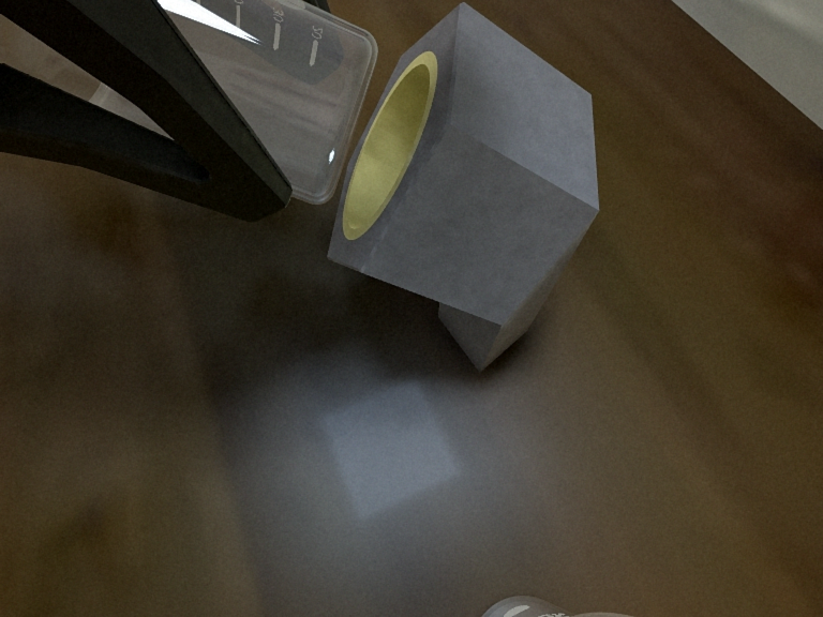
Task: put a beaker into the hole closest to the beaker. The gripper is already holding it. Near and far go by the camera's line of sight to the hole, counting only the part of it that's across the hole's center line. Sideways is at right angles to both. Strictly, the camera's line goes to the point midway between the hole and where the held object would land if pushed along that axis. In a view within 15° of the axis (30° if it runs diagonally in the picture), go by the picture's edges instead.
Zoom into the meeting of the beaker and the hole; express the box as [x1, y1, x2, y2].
[180, 0, 580, 400]
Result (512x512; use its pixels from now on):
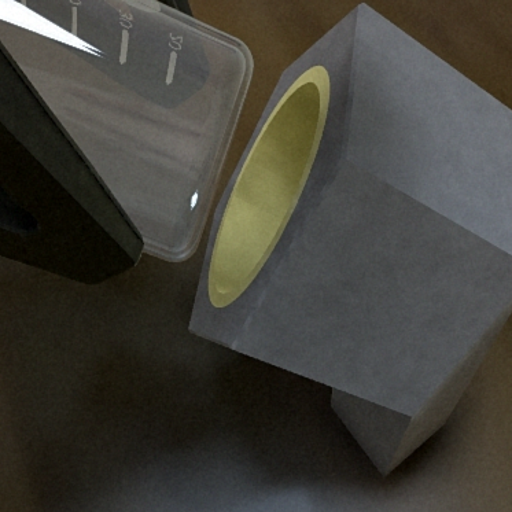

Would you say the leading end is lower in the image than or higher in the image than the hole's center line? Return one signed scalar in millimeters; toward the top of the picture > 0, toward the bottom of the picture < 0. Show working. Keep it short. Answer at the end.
Leading end at (224, 165), hole at (260, 191)
Gap along the axis ≈ 9.1 mm
Pushed straight in, it lands at (265, 187)
Its miss has a component of 5.7 px toward the top of the picture
Scale that way ≈ 5.23 px/mm
Offset = 5.7 / 5.23 = 1.1 mm
Answer: +1.1

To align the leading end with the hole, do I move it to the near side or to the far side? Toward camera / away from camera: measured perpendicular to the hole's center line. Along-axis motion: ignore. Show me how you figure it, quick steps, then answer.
Leading end at (224, 165), hole at (260, 191)
Gap along the axis ≈ 9.1 mm
Pushed straight in, it lands at (265, 187)
Its miss has a component of 3.2 px to the near side
Scale that way ≈ 1.27 px/mm
Offset = 3.2 / 1.27 = 2.5 mm
Answer: Far side

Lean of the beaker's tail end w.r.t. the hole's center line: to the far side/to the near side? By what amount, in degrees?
Far side, 11°
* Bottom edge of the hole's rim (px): (216, 289)
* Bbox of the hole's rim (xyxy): [214, 82, 319, 293]
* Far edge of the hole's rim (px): (240, 179)
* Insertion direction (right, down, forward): [0.85, 0.31, 0.42]
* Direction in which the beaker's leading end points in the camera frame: [0.93, 0.30, 0.23]
